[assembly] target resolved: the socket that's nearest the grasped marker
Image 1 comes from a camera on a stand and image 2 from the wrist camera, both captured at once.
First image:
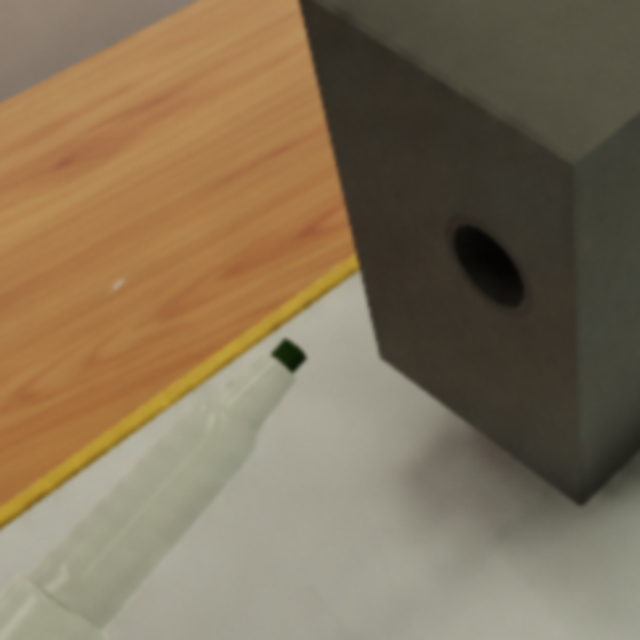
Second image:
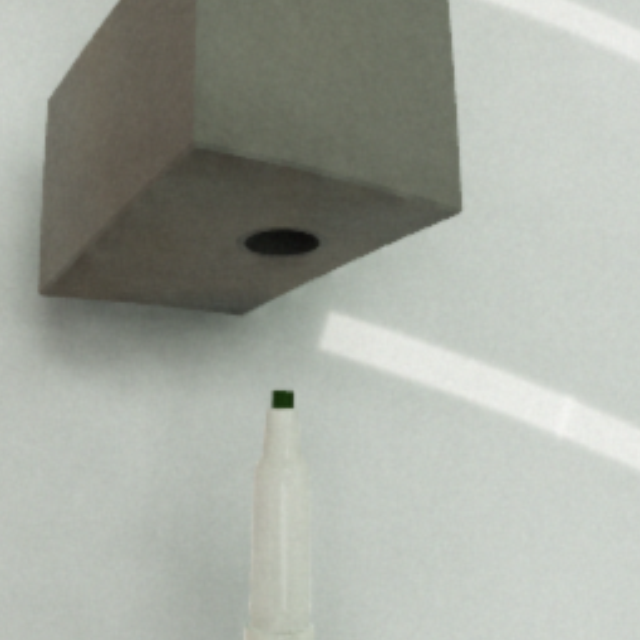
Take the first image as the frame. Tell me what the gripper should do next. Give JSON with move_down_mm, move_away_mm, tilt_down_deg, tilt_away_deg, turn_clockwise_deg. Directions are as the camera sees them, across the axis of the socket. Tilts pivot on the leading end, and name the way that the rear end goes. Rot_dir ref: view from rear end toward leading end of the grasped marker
{"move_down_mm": 5.8, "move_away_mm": 2.6, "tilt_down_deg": -9, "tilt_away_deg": -5, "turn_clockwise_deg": 0}
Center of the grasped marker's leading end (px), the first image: (295, 348)
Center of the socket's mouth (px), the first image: (488, 267)
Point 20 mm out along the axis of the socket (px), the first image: (355, 374)
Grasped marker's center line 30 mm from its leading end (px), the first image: (84, 583)
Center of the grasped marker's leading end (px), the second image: (283, 390)
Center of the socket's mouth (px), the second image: (282, 243)
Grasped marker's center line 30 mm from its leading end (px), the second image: (279, 607)
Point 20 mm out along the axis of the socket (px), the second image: (282, 372)
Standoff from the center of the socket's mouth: 24 mm
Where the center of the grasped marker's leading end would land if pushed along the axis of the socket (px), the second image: (282, 227)
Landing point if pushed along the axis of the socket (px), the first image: (463, 217)

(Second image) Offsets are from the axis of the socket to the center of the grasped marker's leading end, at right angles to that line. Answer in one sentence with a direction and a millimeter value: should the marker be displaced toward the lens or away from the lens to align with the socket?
It should be displaced 6 mm away from the lens.

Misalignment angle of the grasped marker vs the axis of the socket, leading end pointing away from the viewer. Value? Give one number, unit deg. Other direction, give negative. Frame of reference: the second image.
-10.8
